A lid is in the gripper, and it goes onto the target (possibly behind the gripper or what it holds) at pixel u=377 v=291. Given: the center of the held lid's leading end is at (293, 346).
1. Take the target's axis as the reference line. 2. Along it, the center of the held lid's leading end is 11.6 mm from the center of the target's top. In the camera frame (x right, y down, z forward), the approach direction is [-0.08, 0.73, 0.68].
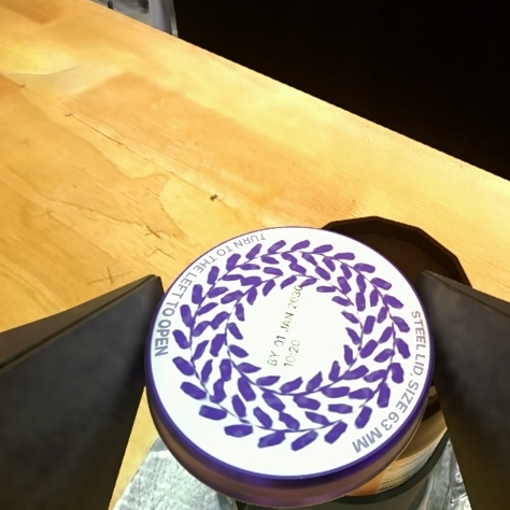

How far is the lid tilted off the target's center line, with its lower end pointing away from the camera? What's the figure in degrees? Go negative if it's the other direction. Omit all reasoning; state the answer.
-6
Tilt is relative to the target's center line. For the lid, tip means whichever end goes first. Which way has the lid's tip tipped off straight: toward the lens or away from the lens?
Toward the lens, by 6°.
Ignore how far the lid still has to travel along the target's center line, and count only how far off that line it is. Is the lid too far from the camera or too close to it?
Too close to the camera, by 26.7 mm.
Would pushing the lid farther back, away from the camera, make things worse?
No
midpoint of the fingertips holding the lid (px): (289, 285)
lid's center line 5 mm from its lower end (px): (294, 334)
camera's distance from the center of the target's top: 14.7 cm
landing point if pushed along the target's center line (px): (292, 367)
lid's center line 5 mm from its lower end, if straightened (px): (293, 336)
